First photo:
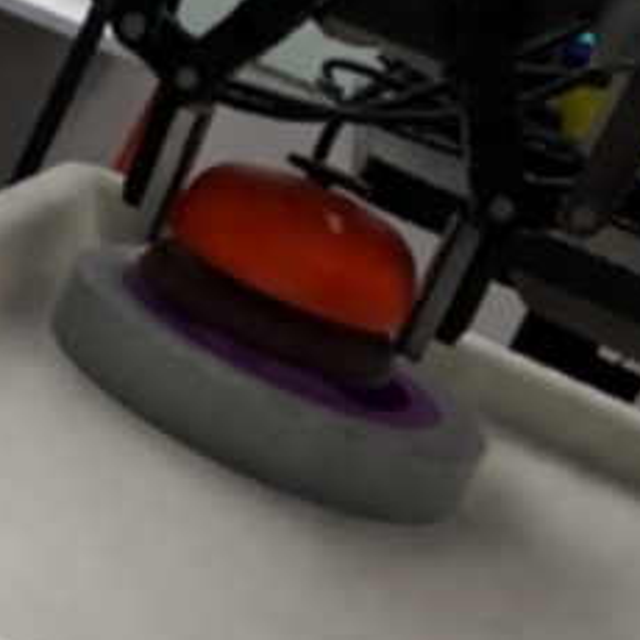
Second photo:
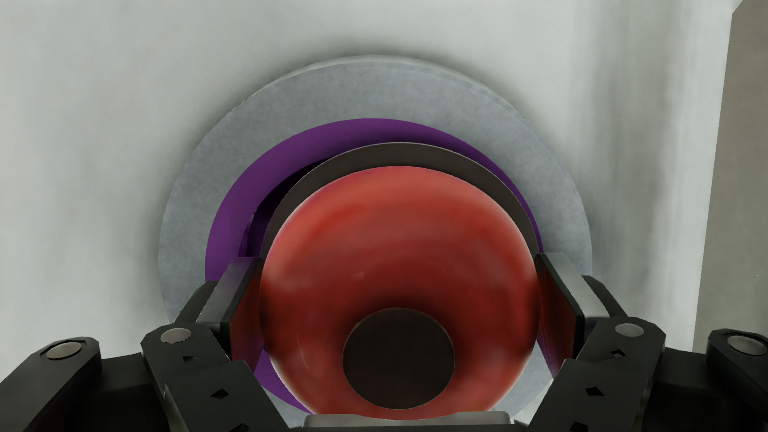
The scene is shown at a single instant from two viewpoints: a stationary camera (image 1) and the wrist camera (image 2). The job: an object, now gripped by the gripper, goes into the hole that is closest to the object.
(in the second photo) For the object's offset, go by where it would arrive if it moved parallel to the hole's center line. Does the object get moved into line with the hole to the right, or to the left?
left
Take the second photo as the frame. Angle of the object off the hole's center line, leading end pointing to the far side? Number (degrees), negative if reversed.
0
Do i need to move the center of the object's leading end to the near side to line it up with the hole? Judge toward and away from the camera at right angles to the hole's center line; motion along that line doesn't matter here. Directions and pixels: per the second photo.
No
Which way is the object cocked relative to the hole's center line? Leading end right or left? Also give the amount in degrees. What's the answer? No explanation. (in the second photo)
0°
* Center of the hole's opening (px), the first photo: (279, 339)
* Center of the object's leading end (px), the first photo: (259, 321)
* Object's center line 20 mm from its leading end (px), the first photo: (290, 251)
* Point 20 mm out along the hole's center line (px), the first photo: (310, 271)
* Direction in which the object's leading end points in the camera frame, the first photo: [-0.37, 0.91, 0.18]
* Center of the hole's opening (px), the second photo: (374, 282)
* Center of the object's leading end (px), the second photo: (399, 273)
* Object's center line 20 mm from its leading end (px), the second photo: (401, 307)
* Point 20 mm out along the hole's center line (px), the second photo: (372, 317)
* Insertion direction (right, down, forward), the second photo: [0.01, -0.32, 0.95]
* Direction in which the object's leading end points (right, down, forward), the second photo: [0.00, -0.32, 0.95]
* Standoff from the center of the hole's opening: 3.2 mm
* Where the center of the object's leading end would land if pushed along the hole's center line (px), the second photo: (399, 268)
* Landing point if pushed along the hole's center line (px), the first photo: (254, 332)
